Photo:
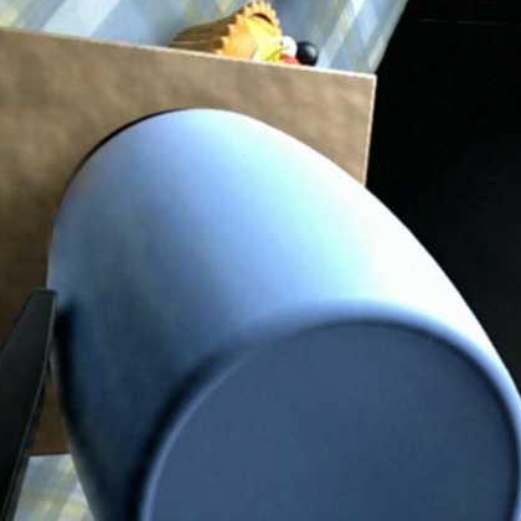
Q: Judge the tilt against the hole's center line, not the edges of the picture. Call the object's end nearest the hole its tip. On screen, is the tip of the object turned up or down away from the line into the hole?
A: up
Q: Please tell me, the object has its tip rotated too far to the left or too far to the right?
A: Too far to the right.
